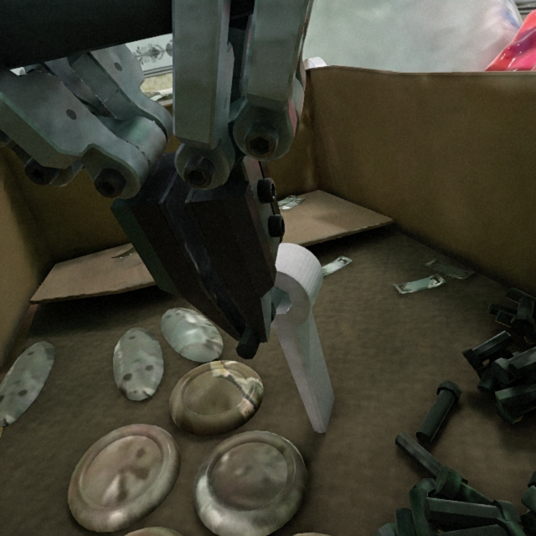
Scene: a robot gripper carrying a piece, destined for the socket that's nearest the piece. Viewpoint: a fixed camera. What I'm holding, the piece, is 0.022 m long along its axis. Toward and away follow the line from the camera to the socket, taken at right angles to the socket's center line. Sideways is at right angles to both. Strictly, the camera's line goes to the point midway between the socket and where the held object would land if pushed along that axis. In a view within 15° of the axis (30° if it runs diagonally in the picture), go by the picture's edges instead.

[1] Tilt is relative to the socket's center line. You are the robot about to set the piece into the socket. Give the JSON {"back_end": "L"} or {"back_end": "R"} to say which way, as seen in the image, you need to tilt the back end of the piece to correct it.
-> {"back_end": "L"}

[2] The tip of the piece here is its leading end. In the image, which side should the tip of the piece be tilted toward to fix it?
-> Right

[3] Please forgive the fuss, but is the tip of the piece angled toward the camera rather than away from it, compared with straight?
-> No

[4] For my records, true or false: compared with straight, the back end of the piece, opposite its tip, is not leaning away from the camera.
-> True

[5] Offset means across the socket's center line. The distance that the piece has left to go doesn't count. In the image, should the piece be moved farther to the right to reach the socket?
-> Yes

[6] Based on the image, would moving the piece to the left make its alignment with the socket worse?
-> Yes

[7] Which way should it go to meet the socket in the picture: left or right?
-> Right
